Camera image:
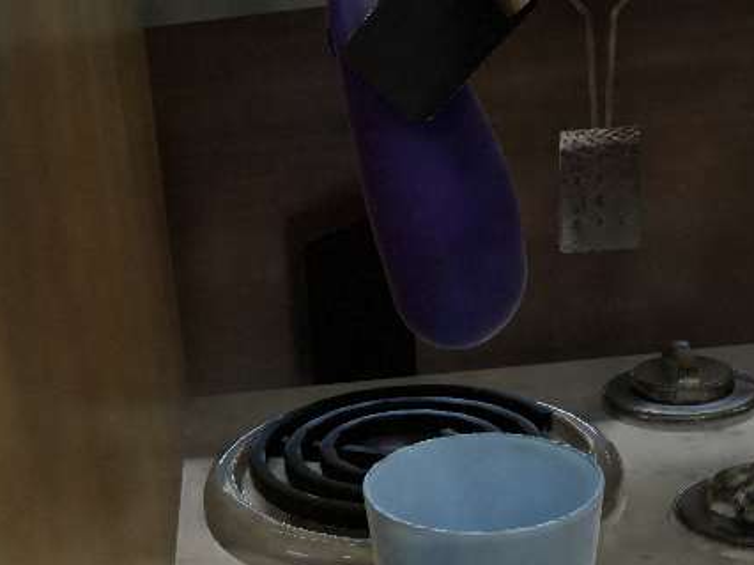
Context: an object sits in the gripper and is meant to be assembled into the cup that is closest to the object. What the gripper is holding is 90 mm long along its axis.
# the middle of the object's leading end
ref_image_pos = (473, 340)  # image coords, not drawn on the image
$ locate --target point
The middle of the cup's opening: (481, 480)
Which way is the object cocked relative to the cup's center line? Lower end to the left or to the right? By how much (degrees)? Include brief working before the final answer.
Lower end at (473, 340)
50 mm back along its center line: (408, 122)
If it were straight, that would be at (466, 107)
The difference has a component of 58.0 px to the left
At about 5.03 px/mm, that's 58.0 / 5.03 = 11.5 mm
Its back end leans asin(11.5 / 50) = 13° that way, so its lower end points to the right
Answer: 13° right
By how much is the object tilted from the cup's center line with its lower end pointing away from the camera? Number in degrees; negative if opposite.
+3
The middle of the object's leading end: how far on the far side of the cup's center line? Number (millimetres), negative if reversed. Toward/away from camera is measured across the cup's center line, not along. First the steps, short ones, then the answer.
Lower end at (473, 340), cup at (481, 480)
Gap along the axis ≈ 19.0 mm
Pushed straight in, it lands at (475, 421)
Its miss has a component of 58.6 px further from the camera
Scale that way ≈ 1.9 px/mm
Offset = 58.6 / 1.9 = 30.8 mm
Answer: +30.8
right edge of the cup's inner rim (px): (600, 476)
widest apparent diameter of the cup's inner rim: 230 px
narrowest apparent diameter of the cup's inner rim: 96 px
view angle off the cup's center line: 65°
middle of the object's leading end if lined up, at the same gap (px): (479, 393)
